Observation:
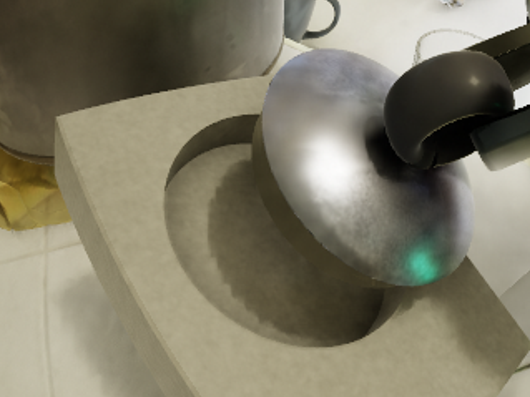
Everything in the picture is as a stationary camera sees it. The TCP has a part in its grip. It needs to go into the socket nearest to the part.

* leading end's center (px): (356, 176)
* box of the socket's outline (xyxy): [163, 114, 410, 347]
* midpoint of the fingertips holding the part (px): (466, 116)
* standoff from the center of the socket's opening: 14 mm
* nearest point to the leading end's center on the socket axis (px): (319, 188)
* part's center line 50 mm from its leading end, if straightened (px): (468, 54)
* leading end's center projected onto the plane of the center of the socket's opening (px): (335, 202)
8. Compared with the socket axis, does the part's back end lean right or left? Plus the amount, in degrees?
right, 9°
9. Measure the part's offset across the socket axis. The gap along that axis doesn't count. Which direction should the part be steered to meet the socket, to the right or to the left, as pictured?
It should be steered to the left.
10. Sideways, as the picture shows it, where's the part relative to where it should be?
Too far right
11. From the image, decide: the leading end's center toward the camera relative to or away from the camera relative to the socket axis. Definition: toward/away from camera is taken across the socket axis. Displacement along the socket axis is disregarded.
away
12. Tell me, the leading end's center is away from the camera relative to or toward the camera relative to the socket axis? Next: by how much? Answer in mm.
away, 14 mm
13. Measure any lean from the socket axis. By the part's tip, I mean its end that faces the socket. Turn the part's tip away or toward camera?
toward
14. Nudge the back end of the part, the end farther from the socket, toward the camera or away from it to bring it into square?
Away from it
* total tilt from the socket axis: 9°
